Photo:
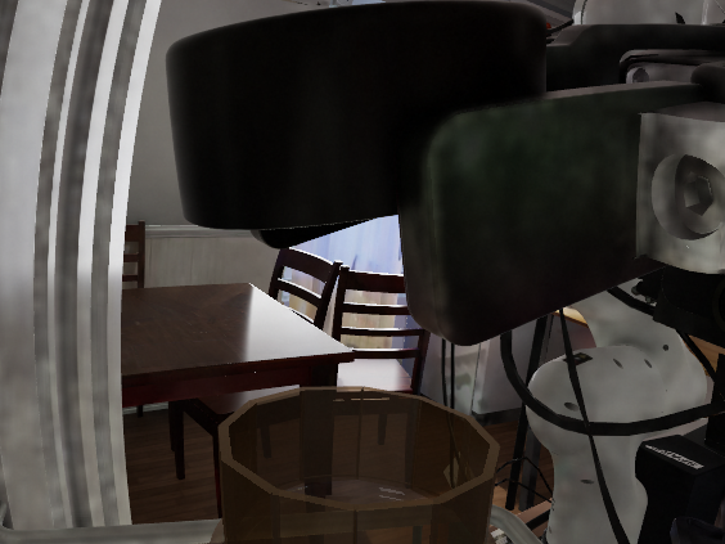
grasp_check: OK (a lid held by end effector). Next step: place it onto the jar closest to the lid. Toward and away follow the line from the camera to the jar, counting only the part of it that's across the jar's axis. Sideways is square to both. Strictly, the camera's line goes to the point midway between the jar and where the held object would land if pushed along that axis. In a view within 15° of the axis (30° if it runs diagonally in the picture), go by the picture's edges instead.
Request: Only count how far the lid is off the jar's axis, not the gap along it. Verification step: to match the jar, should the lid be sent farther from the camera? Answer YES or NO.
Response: NO

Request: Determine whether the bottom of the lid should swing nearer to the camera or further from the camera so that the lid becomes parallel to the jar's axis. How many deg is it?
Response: 8° nearer

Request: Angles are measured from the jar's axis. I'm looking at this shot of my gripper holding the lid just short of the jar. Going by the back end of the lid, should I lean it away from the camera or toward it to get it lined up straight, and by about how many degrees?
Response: Away from the camera, 8°

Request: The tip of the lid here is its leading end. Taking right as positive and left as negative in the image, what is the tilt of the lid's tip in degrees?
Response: 14°

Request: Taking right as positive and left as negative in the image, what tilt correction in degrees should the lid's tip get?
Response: -14°

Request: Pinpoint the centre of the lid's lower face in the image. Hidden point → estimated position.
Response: (363, 177)

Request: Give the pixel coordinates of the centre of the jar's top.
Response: (359, 435)

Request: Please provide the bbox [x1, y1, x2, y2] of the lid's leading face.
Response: [183, 146, 545, 231]

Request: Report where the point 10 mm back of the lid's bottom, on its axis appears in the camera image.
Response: (358, 96)

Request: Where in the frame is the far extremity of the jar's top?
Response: (361, 385)

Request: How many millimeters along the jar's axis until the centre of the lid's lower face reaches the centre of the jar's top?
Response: 33 mm

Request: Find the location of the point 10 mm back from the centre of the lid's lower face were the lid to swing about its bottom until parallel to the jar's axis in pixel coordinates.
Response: (378, 96)

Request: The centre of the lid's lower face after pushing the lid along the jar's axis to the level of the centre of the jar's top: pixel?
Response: (336, 430)
